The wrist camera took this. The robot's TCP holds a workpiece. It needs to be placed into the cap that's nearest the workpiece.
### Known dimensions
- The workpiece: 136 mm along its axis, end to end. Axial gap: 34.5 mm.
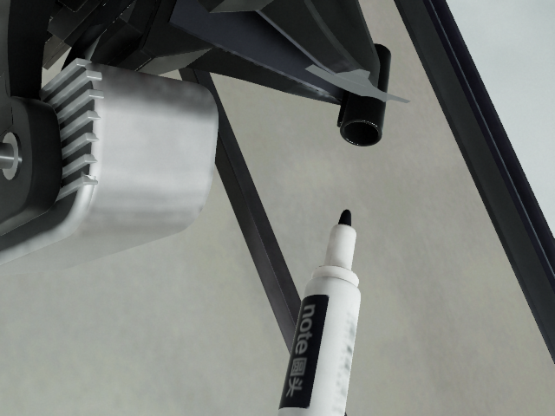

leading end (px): [347, 210]
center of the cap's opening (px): [360, 133]
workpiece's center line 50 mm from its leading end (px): [317, 376]
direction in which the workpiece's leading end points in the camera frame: [0.21, -0.80, 0.57]
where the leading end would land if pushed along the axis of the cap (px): [364, 118]
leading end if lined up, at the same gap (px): [343, 223]

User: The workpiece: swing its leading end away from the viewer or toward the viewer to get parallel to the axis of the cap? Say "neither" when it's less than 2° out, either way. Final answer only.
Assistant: toward

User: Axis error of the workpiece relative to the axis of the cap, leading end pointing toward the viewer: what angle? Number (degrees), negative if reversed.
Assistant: -6

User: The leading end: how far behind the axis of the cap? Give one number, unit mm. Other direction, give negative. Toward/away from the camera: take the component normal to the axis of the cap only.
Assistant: -8.4

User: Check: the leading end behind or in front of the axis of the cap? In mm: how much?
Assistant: in front, 8.4 mm
